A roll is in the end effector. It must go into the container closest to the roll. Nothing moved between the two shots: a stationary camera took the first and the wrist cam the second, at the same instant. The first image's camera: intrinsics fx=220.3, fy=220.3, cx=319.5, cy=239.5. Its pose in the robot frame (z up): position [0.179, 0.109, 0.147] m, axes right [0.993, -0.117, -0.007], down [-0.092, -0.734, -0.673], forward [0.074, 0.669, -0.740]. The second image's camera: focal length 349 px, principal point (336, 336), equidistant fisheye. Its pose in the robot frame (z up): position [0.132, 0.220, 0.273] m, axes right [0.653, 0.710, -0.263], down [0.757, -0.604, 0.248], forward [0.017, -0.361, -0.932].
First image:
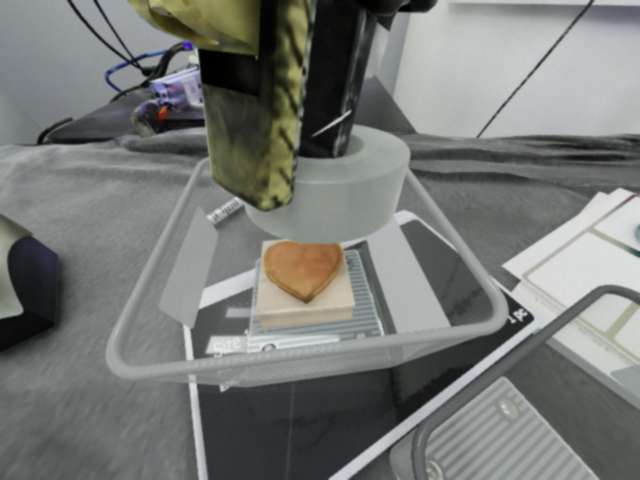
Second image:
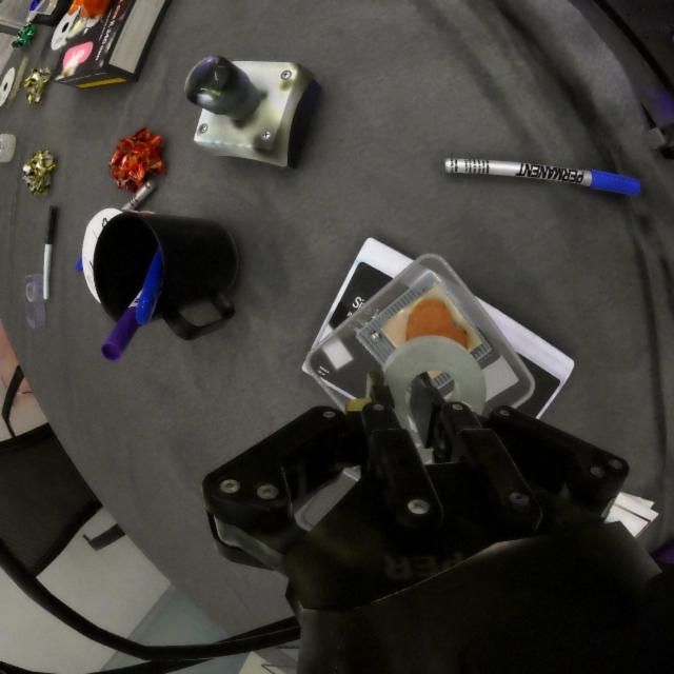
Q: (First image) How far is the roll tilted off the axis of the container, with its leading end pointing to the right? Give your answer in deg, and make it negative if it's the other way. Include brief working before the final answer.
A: Leading end at (320, 195)
10 mm back along its center line: (320, 169)
If it were straight, that would be at (320, 171)
The difference has a component of 0.6 px to the right
At about 2.95 px/mm, that's 0.6 / 2.95 = 0.2 mm
Its back end leans asin(0.2 / 10) = 1° that way, so its leading end points to the left
So: -1
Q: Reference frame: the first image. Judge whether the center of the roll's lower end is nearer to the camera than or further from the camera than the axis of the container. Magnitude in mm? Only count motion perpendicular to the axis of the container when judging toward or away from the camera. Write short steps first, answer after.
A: The first image: leading end at (320, 195), container at (306, 209)
The second image: leading end at (429, 384), container at (419, 376)
Let g be the gap along the axis, d the offset away from the first image's camera, and s the offset to the right in the first image
s ≈ 5.5 mm
In the first image it looks 4.7 mm out along the axis: 0.77 g + 0.64 d - 0.03 s = 4.7
In the second image it looks 3.5 mm out along the axis: 0.36 g - 0.6 d + 0.71 s = 3.5
Solving: g = 3.8 mm, d = 3.0 mm
So: further, 3.0 mm
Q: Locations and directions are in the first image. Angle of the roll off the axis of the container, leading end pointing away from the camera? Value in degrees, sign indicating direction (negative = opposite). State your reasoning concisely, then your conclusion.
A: If it were straight, the roll would be seen about 54° from end-on
It's seen about 60° from end-on
Its back end leans 60 - 54 = 6° further from the camera, so its leading end points nearer to the camera
So: -6
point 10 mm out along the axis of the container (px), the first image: (304, 186)
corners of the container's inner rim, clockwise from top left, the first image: (204, 156), (388, 145), (515, 319), (99, 372)
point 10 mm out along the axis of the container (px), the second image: (418, 383)
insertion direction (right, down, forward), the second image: [0.26, -0.25, 0.93]
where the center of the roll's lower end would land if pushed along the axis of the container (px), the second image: (429, 381)
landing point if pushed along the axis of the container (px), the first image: (320, 204)
